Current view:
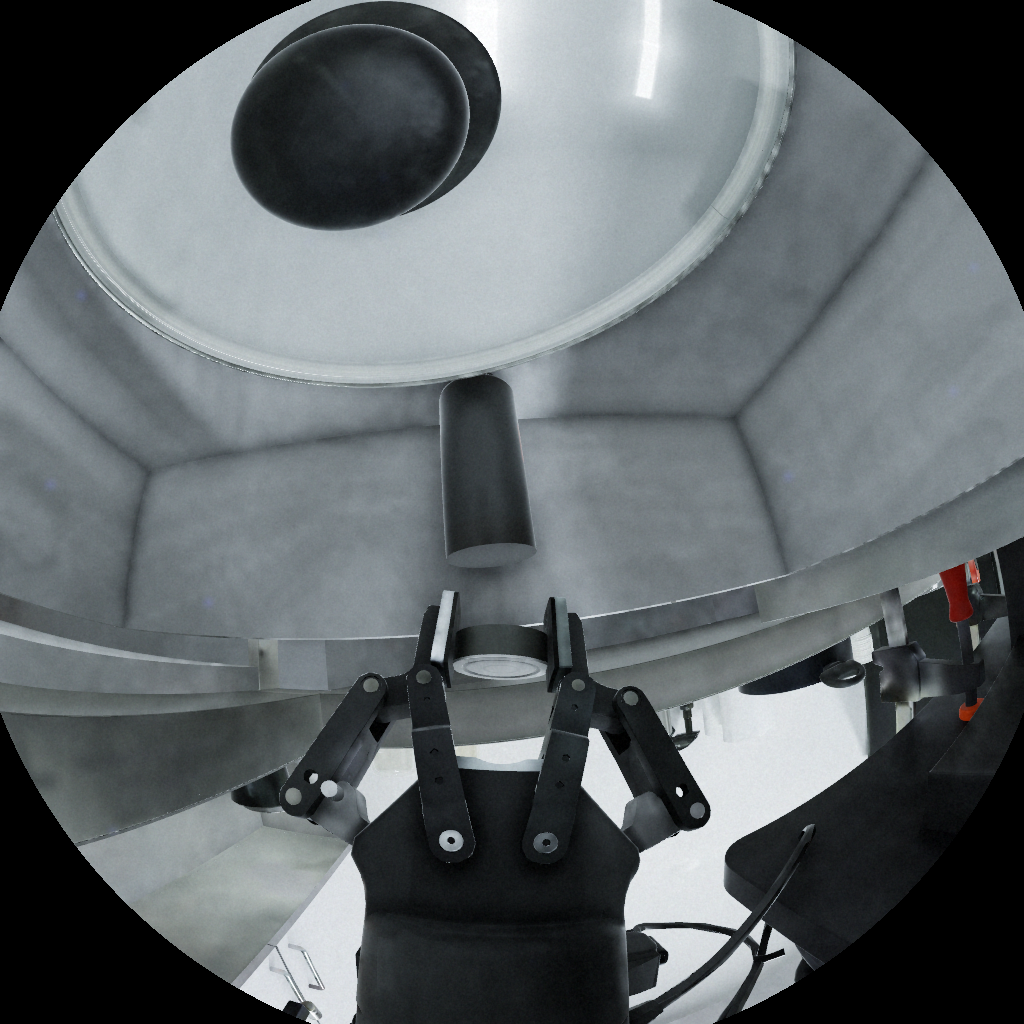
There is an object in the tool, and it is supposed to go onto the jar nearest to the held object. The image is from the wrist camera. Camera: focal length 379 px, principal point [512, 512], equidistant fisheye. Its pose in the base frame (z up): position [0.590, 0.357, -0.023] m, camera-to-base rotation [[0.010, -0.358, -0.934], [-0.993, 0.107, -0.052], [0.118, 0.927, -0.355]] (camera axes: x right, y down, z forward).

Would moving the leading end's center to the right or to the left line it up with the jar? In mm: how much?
0.4 mm left

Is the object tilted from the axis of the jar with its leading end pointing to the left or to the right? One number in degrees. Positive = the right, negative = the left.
+8

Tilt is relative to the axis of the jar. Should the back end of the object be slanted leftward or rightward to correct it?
It should be slanted rightward.

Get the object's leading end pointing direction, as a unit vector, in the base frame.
[-0.28, -0.13, -0.95]

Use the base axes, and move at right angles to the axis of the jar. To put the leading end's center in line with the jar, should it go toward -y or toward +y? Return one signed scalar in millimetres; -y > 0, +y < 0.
-0.4

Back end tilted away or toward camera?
toward

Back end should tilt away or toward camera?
away

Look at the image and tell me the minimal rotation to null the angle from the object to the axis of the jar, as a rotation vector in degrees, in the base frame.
[8, -16, 0]

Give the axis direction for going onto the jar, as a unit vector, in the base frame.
[0.00, 0.00, -1.00]
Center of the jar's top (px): [491, 556]
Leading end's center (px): [501, 640]
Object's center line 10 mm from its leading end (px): [501, 663]
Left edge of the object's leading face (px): [454, 638]
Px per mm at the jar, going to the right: 2.3
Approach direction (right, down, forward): [-0.12, -0.93, 0.35]
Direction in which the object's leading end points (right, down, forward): [0.02, -0.80, 0.61]
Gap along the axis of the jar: 37.2 mm
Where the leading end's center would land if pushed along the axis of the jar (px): [492, 556]
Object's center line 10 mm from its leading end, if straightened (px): [504, 663]
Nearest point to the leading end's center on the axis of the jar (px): [501, 640]
